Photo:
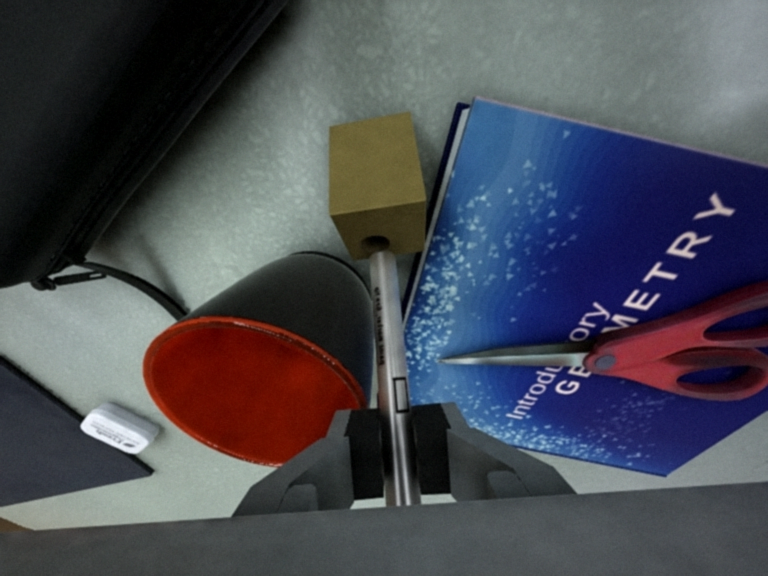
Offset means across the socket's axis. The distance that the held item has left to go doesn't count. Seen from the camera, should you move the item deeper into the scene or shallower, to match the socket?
Shallower

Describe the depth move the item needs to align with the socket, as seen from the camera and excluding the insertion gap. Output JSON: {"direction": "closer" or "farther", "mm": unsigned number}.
{"direction": "closer", "mm": 5.4}

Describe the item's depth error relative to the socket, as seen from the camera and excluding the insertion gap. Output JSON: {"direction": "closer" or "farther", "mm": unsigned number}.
{"direction": "farther", "mm": 5.4}

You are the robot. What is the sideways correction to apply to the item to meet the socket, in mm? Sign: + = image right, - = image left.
-2.6 mm

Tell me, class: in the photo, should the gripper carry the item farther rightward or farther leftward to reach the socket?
It should carry it farther leftward.

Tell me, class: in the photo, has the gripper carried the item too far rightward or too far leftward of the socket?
It has carried it too far rightward.
